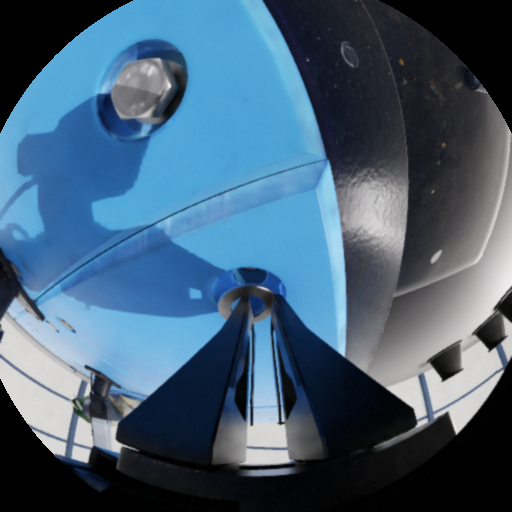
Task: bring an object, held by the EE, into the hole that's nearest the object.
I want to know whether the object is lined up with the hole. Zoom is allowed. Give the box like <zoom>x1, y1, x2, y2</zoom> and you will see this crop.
<zoom>200, 240, 330, 370</zoom>
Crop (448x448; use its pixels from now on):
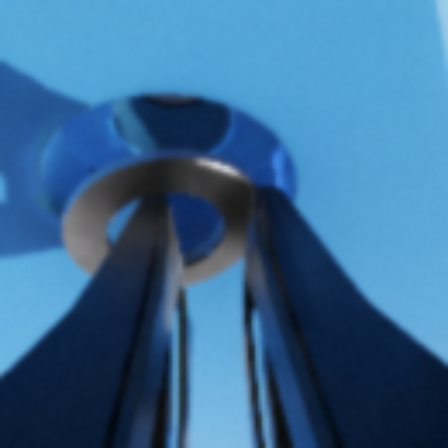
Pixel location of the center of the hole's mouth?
[167, 189]
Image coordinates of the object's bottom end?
[163, 220]
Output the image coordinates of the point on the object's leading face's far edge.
[161, 279]
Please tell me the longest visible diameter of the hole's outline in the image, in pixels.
256
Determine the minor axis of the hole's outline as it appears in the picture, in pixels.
164
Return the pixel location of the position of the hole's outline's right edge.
[294, 195]
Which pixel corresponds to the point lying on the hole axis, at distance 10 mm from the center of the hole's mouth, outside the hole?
[164, 241]
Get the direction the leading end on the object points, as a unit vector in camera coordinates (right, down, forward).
[-0.15, -0.57, 0.81]
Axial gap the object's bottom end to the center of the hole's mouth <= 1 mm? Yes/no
No
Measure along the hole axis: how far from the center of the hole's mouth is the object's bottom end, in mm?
6.5 mm
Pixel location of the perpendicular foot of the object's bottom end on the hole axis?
[165, 222]
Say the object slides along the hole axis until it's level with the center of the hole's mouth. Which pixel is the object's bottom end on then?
[165, 188]
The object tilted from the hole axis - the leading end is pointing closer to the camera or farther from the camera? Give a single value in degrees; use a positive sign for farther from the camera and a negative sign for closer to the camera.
4
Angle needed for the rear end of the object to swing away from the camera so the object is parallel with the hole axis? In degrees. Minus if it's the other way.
4
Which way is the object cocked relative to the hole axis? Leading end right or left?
Left
